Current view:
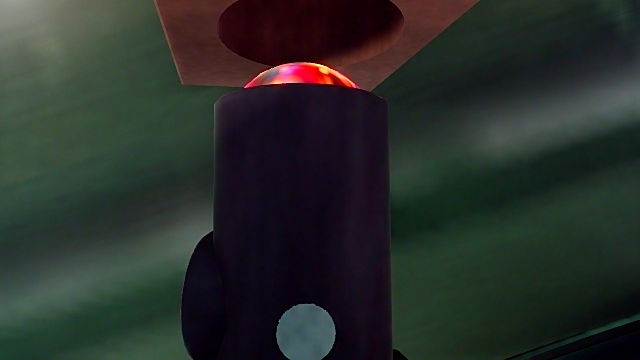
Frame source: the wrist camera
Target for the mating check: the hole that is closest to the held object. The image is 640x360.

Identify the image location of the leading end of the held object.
(302, 67)
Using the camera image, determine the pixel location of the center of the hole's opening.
(311, 35)
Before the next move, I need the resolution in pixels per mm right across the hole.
3.8
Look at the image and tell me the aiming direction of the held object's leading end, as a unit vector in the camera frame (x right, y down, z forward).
[-0.01, -1.00, 0.05]
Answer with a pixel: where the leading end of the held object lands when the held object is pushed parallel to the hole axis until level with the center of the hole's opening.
(301, 35)
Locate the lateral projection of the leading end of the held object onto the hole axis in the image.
(312, 68)
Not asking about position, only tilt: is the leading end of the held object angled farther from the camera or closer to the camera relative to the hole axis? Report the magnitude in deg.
closer, 1°
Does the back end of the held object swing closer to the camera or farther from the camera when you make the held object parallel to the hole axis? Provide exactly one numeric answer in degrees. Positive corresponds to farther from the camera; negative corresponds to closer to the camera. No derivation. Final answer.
-1
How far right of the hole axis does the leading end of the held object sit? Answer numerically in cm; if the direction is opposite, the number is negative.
-0.27
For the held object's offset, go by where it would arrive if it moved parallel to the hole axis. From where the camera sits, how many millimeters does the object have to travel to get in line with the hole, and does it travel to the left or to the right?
2.7 mm, to the right
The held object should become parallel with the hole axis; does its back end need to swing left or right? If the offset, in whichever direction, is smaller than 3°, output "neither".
neither
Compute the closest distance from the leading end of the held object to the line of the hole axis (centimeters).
0.28 cm
